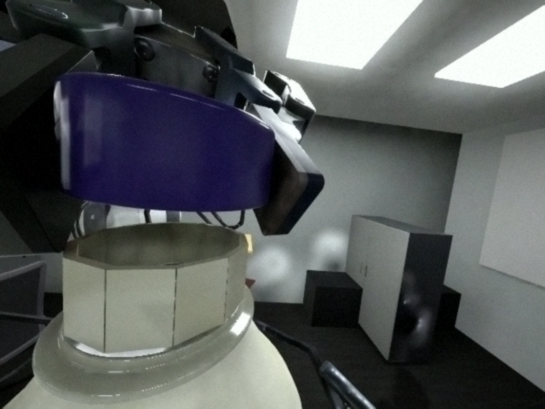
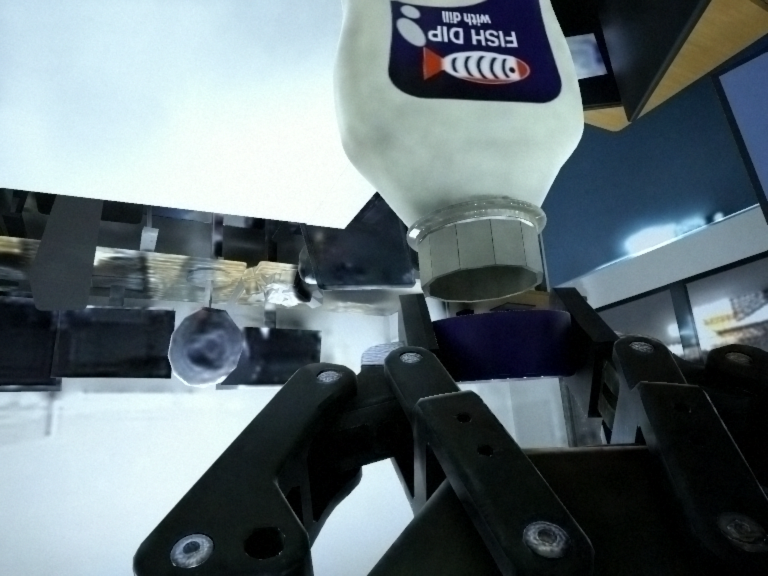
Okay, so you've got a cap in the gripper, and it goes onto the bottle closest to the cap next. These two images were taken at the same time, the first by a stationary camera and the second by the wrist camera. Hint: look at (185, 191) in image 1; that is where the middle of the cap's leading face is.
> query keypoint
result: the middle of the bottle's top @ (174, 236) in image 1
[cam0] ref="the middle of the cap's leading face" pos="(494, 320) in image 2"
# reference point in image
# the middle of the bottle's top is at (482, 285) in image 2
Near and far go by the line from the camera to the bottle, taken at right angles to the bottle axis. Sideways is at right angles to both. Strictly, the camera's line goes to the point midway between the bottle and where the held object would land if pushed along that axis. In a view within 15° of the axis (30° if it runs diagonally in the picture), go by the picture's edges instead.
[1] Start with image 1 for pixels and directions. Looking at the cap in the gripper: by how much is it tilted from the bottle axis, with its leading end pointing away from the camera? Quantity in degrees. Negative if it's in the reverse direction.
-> 6
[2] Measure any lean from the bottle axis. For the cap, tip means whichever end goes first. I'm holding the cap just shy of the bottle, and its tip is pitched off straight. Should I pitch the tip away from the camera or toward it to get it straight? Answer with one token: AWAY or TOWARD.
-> TOWARD
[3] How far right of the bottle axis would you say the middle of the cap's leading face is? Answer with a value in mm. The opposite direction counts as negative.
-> 1.9
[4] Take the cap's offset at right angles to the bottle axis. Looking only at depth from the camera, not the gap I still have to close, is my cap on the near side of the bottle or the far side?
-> It's on the far side.
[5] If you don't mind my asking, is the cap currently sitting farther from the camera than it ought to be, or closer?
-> farther
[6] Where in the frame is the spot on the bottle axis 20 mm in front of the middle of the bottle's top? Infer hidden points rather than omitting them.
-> (178, 150)
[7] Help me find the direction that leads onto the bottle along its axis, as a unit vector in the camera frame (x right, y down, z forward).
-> [-0.10, 0.99, 0.09]
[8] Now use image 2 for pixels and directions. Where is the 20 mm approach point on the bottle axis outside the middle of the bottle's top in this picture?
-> (490, 353)
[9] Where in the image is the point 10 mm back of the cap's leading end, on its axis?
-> (497, 355)
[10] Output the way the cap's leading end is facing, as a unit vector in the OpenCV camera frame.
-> [-0.05, -0.98, 0.19]
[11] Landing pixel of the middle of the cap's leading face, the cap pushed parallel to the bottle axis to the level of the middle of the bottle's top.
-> (489, 283)
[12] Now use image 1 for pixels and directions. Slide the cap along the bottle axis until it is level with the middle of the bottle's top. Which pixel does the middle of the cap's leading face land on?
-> (183, 235)
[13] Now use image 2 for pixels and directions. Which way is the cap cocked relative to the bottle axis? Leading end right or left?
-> right
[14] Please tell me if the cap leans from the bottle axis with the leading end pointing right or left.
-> right
